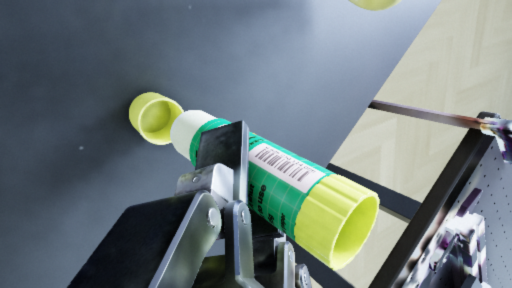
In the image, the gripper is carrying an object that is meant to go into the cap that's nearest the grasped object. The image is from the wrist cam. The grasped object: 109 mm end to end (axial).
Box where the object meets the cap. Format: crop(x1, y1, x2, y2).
crop(130, 30, 350, 250)
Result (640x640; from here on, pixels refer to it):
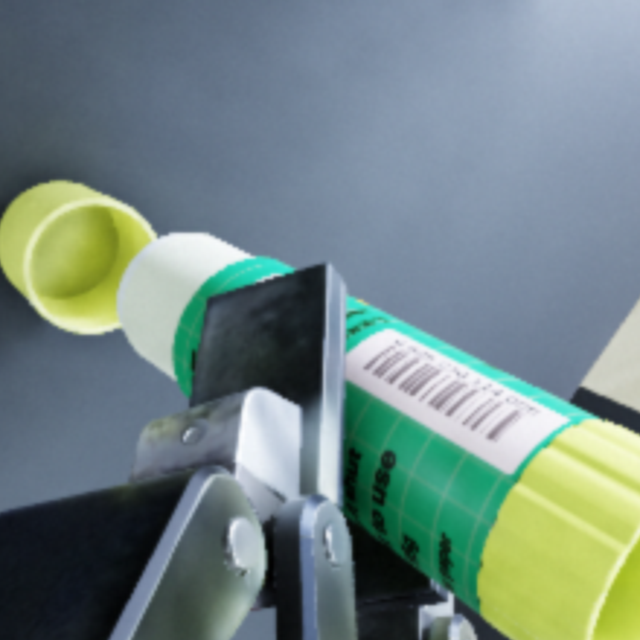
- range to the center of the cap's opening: 20.5 cm
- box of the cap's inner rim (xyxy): [30, 205, 155, 327]
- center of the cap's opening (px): (95, 267)

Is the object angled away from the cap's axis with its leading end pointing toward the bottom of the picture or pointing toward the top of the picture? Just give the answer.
up
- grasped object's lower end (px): (172, 292)

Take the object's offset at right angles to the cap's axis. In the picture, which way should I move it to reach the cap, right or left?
left
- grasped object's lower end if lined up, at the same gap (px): (137, 297)
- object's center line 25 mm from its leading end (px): (245, 337)
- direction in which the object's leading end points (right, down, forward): [-0.67, -0.35, 0.65]
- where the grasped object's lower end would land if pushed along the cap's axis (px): (126, 263)

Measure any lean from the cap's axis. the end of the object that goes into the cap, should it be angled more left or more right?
right

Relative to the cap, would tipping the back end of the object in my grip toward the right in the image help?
No
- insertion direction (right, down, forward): [-0.53, -0.27, 0.80]
